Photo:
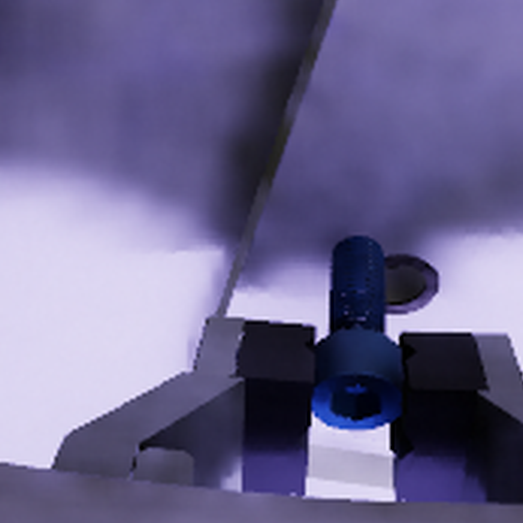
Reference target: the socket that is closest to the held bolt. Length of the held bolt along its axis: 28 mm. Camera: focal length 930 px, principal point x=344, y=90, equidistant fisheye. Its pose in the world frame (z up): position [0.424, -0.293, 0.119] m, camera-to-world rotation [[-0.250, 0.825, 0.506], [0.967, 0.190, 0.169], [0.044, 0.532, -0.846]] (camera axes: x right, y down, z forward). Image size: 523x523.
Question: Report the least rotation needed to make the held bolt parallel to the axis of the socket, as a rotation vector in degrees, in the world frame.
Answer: [-3, -2, 0]
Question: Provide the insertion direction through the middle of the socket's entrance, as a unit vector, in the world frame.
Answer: [0.00, 0.00, -1.00]
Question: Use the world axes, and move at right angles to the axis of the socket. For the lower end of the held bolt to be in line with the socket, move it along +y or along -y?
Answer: +y
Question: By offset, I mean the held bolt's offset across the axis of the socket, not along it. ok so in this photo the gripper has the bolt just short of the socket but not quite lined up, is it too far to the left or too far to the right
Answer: too far to the left
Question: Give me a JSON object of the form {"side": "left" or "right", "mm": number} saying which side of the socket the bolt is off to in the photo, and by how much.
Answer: {"side": "left", "mm": 5.5}
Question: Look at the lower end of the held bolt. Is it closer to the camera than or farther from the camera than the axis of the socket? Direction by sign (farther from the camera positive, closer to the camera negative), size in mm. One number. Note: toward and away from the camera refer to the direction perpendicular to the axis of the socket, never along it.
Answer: -7.8
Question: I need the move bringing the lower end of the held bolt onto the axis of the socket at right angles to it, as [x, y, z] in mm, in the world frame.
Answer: [5.4, 7.9, 0.0]
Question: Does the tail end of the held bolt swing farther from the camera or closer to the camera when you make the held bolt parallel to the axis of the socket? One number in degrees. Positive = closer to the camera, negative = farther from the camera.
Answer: 0.6
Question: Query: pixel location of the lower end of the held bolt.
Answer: x=358, y=255
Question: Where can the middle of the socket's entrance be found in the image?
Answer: x=397, y=285
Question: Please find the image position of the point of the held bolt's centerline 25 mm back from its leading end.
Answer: x=356, y=386
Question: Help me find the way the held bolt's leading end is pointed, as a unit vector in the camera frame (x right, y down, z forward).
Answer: [0.02, -0.55, 0.84]
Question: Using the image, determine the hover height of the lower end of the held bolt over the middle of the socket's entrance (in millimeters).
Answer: 0.6 mm
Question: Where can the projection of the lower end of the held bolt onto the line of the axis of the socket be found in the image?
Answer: x=398, y=288
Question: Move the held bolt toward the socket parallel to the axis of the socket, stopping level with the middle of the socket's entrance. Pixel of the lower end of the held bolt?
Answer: x=357, y=252
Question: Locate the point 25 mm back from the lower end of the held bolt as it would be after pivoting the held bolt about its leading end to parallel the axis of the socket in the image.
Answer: x=368, y=384
